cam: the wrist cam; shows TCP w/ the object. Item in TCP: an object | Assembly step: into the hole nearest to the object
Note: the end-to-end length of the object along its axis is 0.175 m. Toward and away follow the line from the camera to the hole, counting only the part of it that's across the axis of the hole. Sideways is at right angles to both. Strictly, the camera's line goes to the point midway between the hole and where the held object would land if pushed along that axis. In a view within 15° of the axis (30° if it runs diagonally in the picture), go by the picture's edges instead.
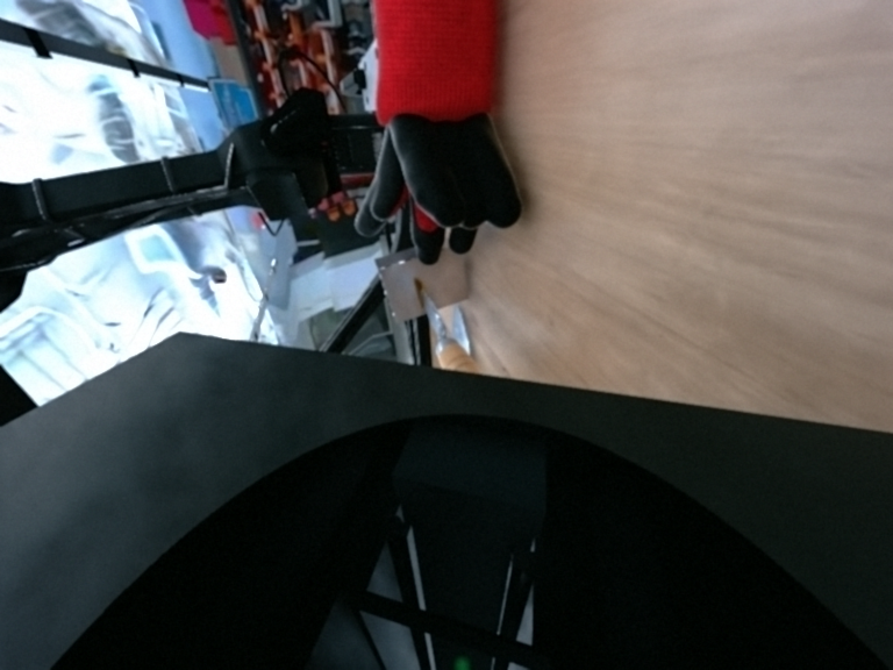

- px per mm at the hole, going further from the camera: 1.1
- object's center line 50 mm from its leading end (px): (440, 323)
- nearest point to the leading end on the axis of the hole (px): (423, 293)
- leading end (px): (421, 293)
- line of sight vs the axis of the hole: 31 degrees
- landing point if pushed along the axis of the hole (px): (420, 292)
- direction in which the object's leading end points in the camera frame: [-0.32, -0.50, 0.80]
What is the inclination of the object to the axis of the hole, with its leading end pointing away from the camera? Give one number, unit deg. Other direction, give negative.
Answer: 3
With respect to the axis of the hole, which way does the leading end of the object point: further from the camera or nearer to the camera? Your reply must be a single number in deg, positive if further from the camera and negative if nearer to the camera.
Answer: 3
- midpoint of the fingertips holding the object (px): (507, 439)
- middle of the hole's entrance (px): (422, 292)
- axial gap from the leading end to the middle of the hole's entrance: 2 mm
